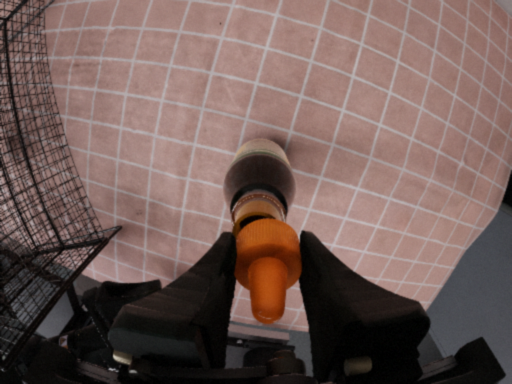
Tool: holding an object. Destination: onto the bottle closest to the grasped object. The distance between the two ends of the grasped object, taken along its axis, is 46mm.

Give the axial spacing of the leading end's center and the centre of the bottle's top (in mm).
3.3 mm
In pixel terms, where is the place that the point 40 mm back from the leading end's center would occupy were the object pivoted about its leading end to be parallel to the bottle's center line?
(268, 304)
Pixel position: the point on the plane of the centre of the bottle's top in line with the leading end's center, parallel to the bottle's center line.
(267, 242)
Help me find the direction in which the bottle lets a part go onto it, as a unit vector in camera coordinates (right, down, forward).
[0.03, -0.34, 0.94]
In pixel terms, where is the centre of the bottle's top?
(257, 234)
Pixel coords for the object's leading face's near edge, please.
(268, 217)
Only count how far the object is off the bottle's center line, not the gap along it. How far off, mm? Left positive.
-5.0 mm
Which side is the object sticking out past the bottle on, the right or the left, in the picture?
right
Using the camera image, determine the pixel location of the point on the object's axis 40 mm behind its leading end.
(269, 307)
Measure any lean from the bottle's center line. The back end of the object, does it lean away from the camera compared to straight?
Yes
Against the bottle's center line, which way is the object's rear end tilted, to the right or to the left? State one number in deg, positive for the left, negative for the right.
-0.3
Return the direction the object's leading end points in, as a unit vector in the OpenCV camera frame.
[0.02, -0.38, 0.92]
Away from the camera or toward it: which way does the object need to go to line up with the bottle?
toward
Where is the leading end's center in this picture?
(267, 245)
